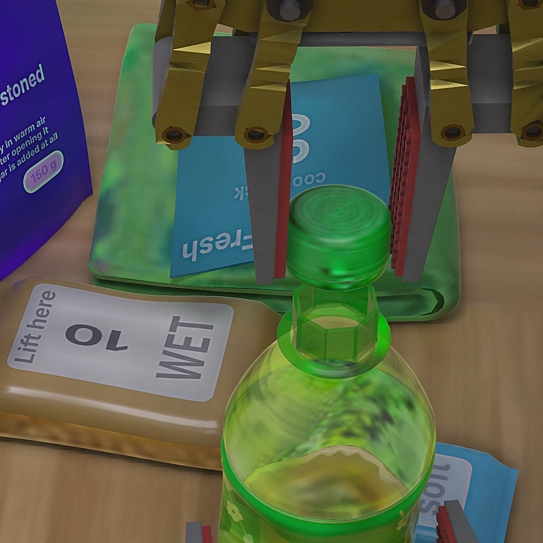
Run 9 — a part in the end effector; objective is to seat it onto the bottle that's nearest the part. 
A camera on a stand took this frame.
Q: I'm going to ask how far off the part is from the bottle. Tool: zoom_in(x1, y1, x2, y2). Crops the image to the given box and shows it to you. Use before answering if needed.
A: zoom_in(210, 180, 420, 390)
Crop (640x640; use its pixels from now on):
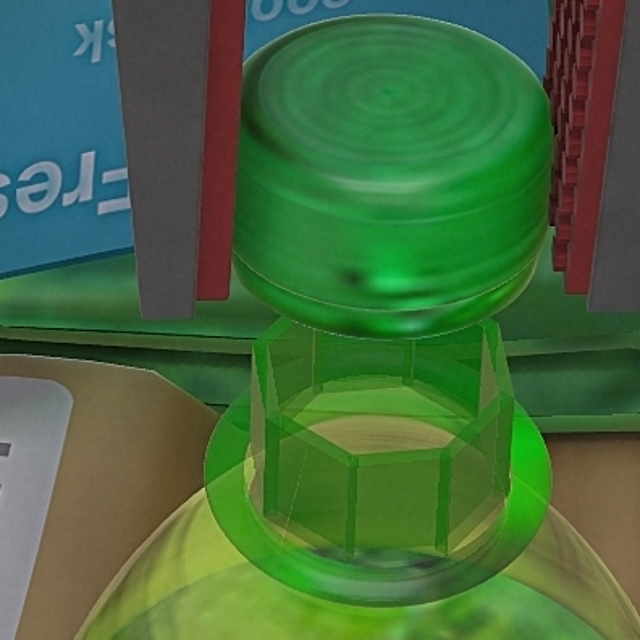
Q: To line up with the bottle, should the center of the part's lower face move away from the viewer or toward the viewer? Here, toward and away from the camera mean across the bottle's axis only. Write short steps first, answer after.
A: Leading end at (381, 250), bottle at (383, 370)
Gap along the axis ≈ 13.4 mm
Pushed straight on, it lands at (377, 352)
Its miss has a component of 17.3 px away from the viewer
Scale that way ≈ 7.97 px/mm
Offset = 17.3 / 7.97 = 2.2 mm
Final answer: toward
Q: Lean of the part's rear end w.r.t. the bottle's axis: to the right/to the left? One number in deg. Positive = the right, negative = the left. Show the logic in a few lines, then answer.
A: Leading end at (381, 250)
10 mm back along its center line: (385, 158)
If it were straight, that would be at (385, 171)
The difference has a component of 0.7 px to the left
At about 11.27 px/mm, that's 0.7 / 11.27 = 0.1 mm
Its rear end leans asin(0.1 / 10) = 1° that way, so its leading end points to the right
Final answer: -1
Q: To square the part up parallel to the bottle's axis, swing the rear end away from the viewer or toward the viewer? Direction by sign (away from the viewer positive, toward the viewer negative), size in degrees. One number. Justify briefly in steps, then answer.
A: If it were straight, the part would be seen about 44° from end-on
It's seen about 55° from end-on
Its rear end leans 55 - 44 = 11° away from the viewer, so its leading end points toward the viewer
Final answer: -11
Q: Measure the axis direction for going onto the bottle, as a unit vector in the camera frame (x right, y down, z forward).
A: [-0.01, 0.69, 0.72]
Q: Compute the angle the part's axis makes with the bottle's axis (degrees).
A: 10°
